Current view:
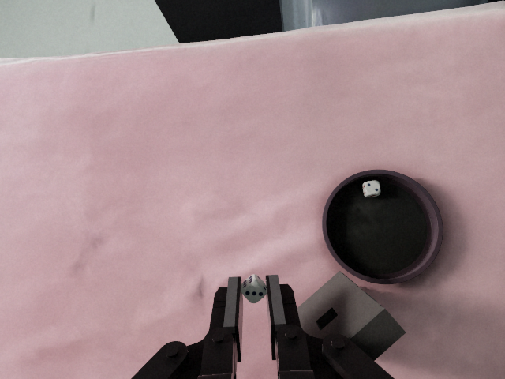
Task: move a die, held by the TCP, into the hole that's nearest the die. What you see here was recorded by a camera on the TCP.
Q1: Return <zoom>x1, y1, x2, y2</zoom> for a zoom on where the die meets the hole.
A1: <zoom>200, 219, 360, 379</zoom>
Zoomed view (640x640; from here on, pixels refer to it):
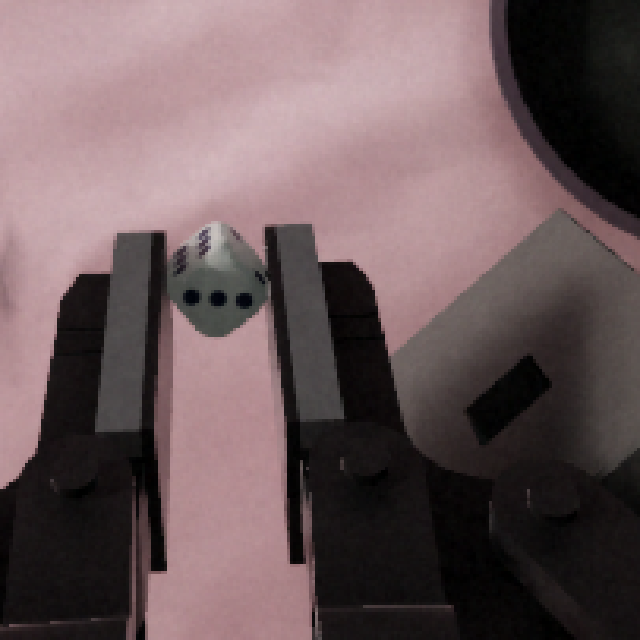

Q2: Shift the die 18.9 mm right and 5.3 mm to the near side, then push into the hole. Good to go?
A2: Not yet. Tilt the die's tail end 9.6° to the far side, pivoting on its leading end. Twist it 7.3° counterclockwise, as seen from its tail end. Then make that move, and slide it straight in.

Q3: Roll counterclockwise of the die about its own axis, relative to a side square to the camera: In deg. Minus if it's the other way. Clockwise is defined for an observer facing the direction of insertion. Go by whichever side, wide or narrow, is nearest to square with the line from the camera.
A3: -17.8

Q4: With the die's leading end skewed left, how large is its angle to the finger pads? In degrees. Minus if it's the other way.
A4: -36.5

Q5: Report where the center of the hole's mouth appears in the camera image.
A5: (506,398)

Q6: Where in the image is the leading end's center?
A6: (241,306)

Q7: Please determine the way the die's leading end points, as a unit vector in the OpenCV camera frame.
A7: [0.63, 0.76, 0.15]

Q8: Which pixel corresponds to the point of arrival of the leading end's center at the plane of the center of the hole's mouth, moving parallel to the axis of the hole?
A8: (394,484)

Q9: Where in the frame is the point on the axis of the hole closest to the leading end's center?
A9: (350,218)
